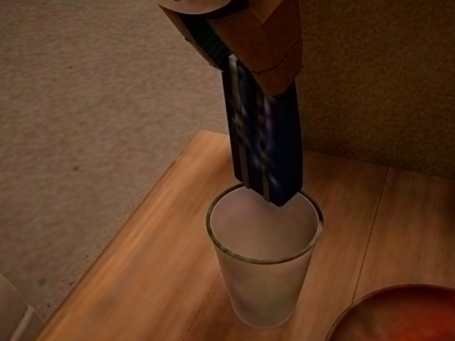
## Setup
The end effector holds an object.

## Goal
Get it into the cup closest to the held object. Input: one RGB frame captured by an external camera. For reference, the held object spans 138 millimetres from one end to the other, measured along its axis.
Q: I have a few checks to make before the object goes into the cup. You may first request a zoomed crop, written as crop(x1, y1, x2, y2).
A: crop(110, 30, 370, 290)
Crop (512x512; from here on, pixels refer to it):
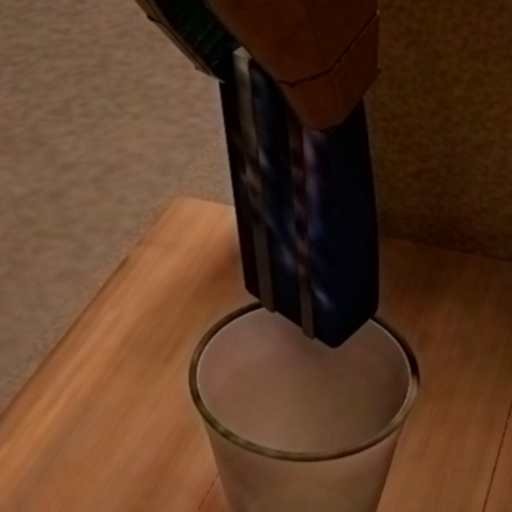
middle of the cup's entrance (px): (303, 368)
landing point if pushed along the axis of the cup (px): (309, 337)
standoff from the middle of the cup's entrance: 22 mm
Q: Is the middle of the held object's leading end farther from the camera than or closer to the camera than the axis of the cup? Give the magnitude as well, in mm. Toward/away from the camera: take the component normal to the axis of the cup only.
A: 21 mm farther
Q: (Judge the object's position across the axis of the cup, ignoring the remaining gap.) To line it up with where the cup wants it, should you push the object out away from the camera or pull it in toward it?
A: Pull in
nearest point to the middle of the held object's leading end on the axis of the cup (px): (303, 333)
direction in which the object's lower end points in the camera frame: [0.10, 0.68, 0.73]
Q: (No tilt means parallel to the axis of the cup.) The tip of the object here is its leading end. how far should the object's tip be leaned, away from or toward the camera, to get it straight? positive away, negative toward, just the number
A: -7.5°
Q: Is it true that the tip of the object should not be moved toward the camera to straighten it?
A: No
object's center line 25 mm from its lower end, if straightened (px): (310, 259)
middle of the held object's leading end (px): (310, 302)
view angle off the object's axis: 41.3°
